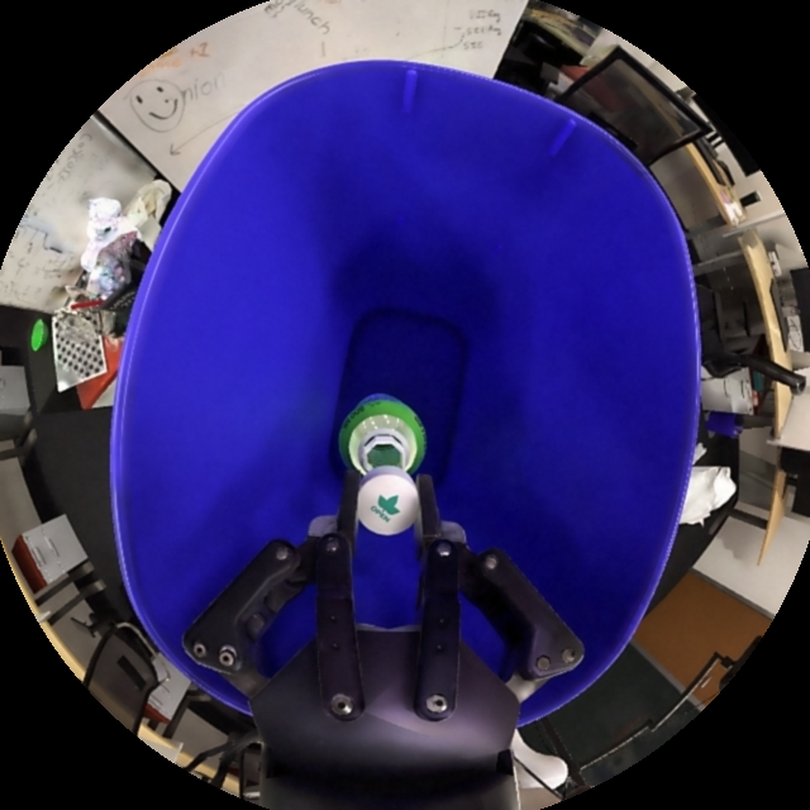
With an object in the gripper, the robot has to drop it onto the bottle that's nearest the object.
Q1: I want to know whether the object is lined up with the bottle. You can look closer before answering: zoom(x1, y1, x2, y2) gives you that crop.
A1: zoom(300, 420, 450, 570)
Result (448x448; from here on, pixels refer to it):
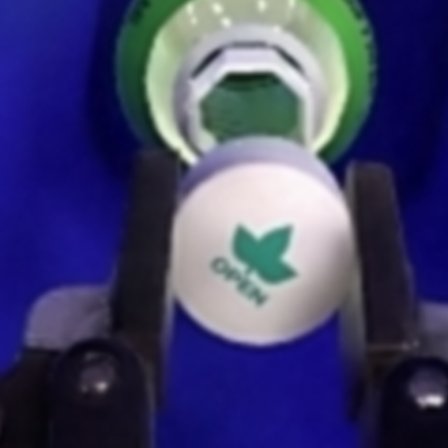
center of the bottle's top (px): (251, 124)
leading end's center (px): (258, 219)
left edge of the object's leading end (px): (172, 226)
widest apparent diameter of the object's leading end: 170 px
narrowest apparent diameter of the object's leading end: 163 px
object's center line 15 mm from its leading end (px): (260, 245)
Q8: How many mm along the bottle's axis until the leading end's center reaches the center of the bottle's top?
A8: Can't tell exactly when looking along the axis: about 4 to 21 mm. A look from the side would settle it.
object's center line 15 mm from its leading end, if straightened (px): (261, 252)
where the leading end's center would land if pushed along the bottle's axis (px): (255, 193)
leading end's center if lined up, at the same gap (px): (253, 144)
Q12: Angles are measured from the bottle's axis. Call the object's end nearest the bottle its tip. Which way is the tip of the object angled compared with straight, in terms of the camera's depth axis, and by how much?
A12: Away from the camera, 5°
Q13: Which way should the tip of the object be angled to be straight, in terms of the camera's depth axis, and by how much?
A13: Toward the camera, 5°
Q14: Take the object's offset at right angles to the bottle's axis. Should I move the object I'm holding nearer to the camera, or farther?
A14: I should move it nearer.
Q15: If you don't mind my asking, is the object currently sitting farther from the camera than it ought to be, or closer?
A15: farther
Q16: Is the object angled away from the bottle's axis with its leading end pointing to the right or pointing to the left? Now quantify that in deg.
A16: 0°
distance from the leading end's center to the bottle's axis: 13.5 mm
